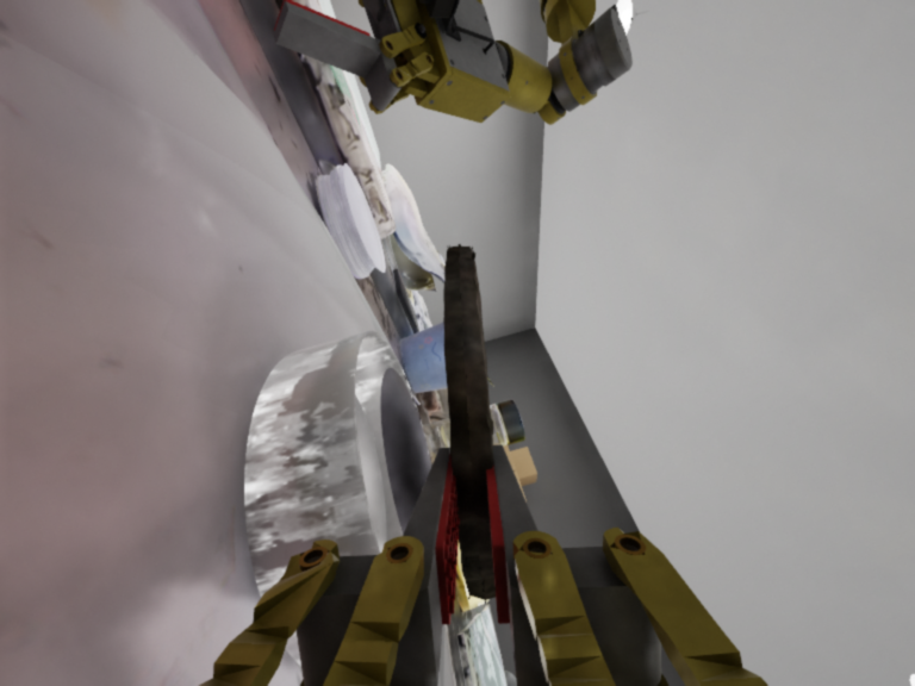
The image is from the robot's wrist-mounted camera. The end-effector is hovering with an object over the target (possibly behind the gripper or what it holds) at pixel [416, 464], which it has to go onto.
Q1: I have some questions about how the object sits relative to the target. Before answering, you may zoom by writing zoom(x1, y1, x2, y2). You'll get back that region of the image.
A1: zoom(250, 136, 800, 686)
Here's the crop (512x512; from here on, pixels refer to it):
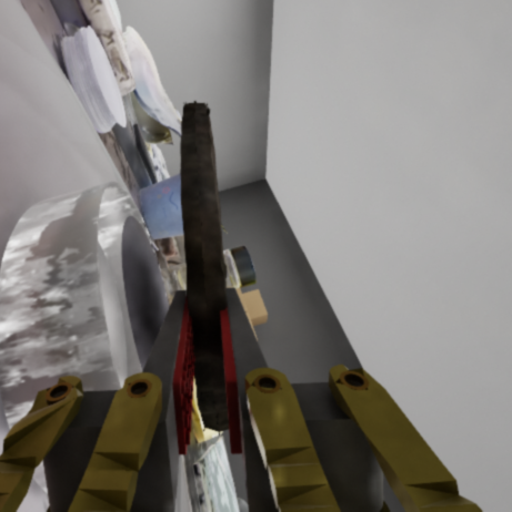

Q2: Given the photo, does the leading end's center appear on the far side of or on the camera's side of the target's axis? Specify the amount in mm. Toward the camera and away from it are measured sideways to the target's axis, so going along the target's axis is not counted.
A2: Can't tell exactly from this view: probably between 18 mm to the camera's side and 2 mm to the camera's side. I'd look again from closer, or from another side.

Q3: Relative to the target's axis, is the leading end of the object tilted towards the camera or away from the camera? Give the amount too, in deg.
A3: away, 1 degree
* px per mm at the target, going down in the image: 1.4

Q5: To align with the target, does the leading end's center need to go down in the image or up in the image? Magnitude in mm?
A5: down, 26 mm

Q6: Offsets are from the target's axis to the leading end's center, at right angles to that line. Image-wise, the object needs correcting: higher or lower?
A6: Lower
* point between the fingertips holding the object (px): [207, 317]

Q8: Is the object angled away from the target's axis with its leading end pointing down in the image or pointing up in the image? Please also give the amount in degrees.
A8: up, 12 degrees

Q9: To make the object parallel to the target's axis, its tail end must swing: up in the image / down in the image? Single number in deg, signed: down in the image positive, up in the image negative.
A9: -12
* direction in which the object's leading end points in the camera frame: [-1.00, 0.08, 0.05]
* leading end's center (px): [194, 256]
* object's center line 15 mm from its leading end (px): [215, 255]
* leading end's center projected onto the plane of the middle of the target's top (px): [144, 270]
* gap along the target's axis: 37 mm
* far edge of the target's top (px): [167, 297]
